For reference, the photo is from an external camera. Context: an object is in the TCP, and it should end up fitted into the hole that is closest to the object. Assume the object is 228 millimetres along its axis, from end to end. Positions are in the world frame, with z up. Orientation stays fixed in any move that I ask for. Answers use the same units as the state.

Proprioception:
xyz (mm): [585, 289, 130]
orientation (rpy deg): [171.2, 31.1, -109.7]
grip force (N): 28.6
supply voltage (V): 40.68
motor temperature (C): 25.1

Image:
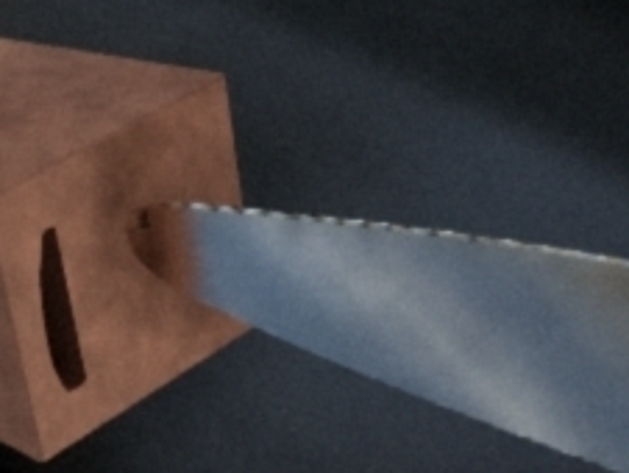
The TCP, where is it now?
[585, 289, 130]
